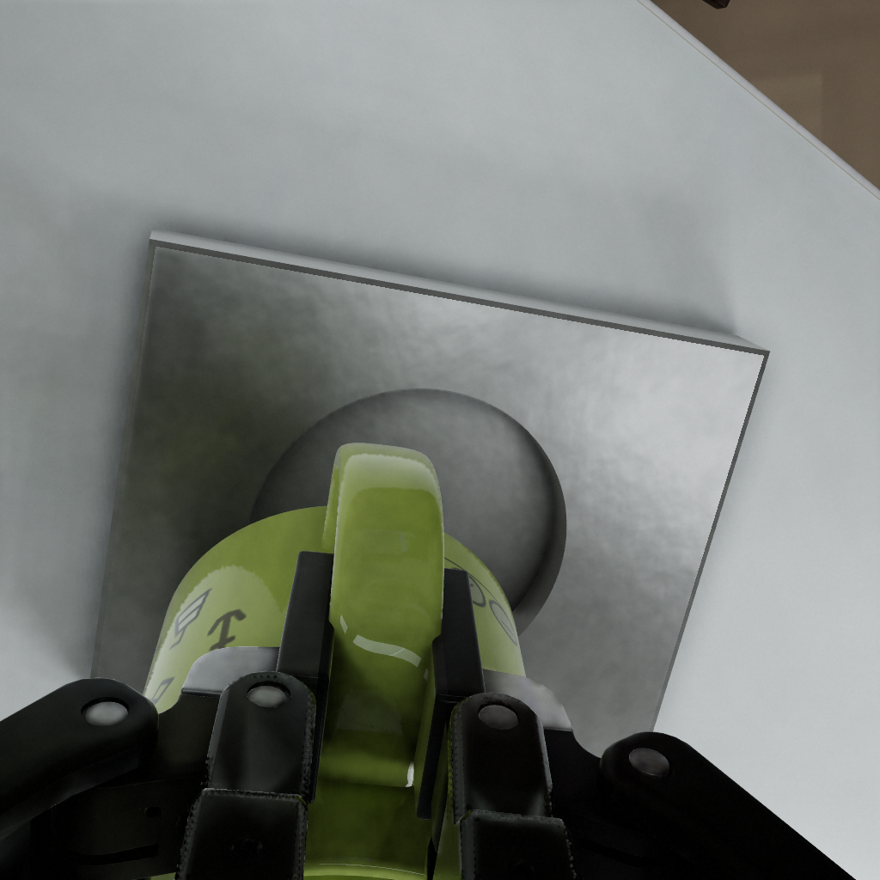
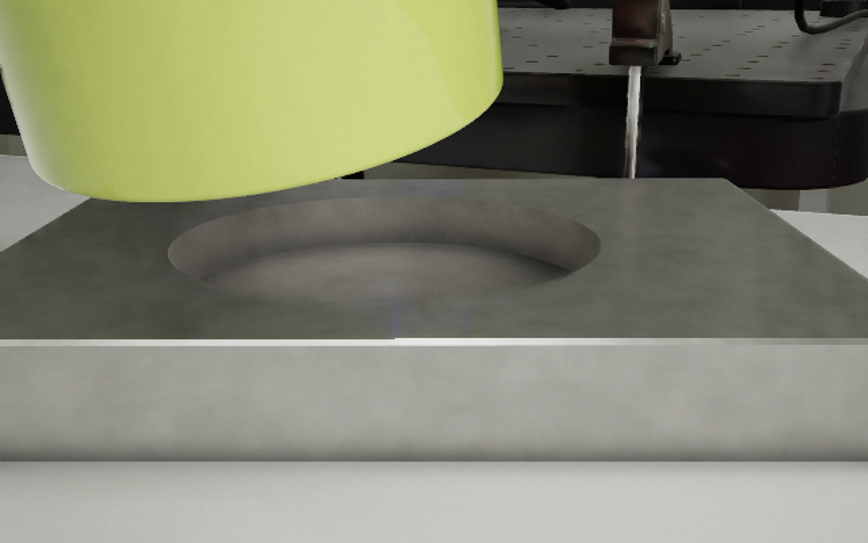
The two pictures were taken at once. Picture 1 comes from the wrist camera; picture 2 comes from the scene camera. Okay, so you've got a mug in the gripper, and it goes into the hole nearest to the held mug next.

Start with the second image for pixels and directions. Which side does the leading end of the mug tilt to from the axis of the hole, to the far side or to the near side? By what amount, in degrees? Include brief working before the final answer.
If it were straight, the mug would be seen about 83° from end-on
It's seen about 73° from end-on
Its rear end leans 83 - 73 = 10° to the near side, so its leading end points to the far side
=> Far side, 10°
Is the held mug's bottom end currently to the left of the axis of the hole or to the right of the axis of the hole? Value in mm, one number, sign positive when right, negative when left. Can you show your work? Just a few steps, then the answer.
Leading end at (271, 108), hole at (386, 239)
Gap along the axis ≈ 28.4 mm
Pushed straight in, it lands at (278, 261)
Its miss has a component of 108.1 px left
Scale that way ≈ 5.18 px/mm
Offset = 108.1 / 5.18 = 20.9 mm
=> -20.9
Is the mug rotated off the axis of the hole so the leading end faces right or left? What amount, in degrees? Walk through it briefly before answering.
Leading end at (271, 108)
10 mm back along its center line: (260, 53)
If it were straight, that would be at (268, 51)
The difference has a component of 8.0 px left
At about 5.76 px/mm, that's 8.0 / 5.76 = 1.4 mm
Its rear end leans asin(1.4 / 10) = 8° that way, so its leading end points right
=> Right, 8°
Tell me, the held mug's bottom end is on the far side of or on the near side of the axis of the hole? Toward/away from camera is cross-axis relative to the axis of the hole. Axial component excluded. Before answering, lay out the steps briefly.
The second image: leading end at (271, 108), hole at (386, 239)
The first image: leading end at (341, 652), hole at (410, 546)
Let g be the gap along the axis, d the offset away from the second image's camera, and s the offset to the right in the second image
s ≈ -20.9 mm
In the second image it looks 23.7 mm out along the axis: 0.97 g + 0.24 d + 0.01 s = 23.7
In the first image it looks 16.0 mm out along the axis: 0.45 g - 0.79 d + 0.41 s = 16.0
Solving: g = 28.3 mm, d = -15.0 mm
=> Near side
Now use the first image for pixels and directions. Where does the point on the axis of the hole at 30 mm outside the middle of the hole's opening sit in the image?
(434, 598)
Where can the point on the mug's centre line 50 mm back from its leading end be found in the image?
(334, 820)
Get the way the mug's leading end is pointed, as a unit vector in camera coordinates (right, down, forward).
[-0.05, -0.48, 0.88]
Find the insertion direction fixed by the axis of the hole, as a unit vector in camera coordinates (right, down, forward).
[-0.21, -0.32, 0.92]
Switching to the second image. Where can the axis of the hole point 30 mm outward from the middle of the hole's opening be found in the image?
(383, 88)
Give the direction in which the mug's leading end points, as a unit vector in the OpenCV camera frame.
[0.13, 0.88, 0.45]
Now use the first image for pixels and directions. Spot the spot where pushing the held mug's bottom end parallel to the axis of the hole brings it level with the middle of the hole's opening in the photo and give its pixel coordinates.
(327, 598)
